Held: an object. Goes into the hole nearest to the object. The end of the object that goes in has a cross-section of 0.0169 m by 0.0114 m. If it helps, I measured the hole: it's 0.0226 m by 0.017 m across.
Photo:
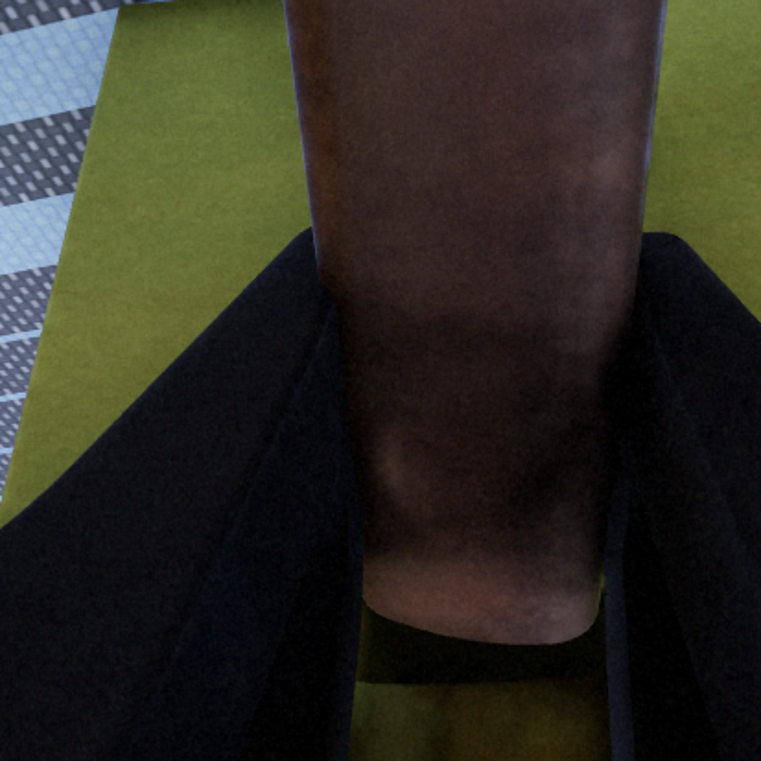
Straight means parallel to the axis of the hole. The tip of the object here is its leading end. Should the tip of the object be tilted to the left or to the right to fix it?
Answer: The tip should be tilted to the right.
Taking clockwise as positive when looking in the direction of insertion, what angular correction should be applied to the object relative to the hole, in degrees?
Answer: -11°
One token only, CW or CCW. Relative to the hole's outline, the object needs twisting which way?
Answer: CCW
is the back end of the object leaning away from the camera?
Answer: yes
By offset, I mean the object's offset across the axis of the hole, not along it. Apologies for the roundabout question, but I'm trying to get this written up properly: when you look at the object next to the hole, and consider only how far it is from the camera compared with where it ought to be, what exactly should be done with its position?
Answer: Move it farther from the camera
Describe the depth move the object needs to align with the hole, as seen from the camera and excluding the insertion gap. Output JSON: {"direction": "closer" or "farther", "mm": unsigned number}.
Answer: {"direction": "farther", "mm": 1.3}
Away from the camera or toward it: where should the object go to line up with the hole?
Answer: Away from it
